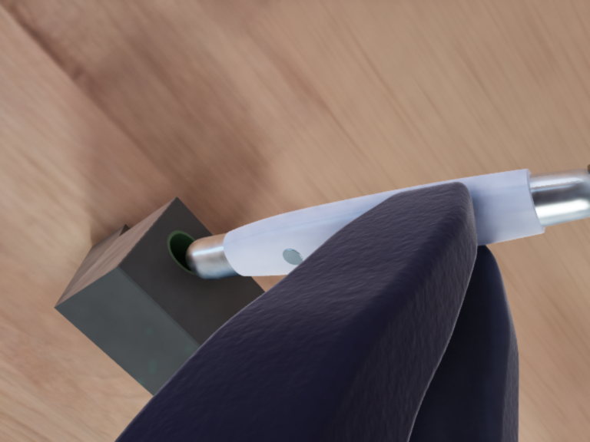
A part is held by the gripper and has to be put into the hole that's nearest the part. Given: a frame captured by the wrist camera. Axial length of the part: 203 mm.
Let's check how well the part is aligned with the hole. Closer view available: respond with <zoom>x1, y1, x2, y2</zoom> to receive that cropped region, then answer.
<zoom>90, 110, 340, 360</zoom>
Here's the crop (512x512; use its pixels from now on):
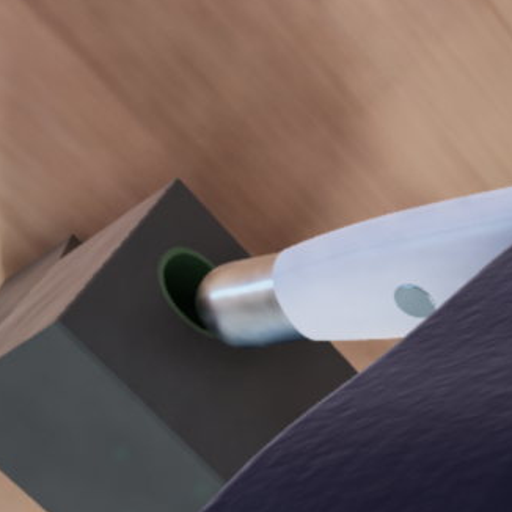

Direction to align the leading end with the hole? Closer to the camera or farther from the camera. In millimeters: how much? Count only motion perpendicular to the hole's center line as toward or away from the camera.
farther, 8.7 mm

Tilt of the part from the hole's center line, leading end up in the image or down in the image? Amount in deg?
up, 14°

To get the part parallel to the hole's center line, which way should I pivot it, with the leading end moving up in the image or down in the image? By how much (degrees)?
down, 14°

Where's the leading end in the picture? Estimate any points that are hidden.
(207, 312)

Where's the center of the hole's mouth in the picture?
(199, 293)

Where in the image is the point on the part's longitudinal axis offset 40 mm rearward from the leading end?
(446, 265)

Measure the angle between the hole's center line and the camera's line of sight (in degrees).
47°

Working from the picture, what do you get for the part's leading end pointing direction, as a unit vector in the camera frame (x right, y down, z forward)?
[-0.82, 0.18, 0.54]

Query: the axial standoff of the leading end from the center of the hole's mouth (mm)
7.6 mm

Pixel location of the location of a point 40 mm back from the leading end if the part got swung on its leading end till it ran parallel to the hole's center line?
(422, 187)

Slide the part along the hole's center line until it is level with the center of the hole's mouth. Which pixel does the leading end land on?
(173, 331)
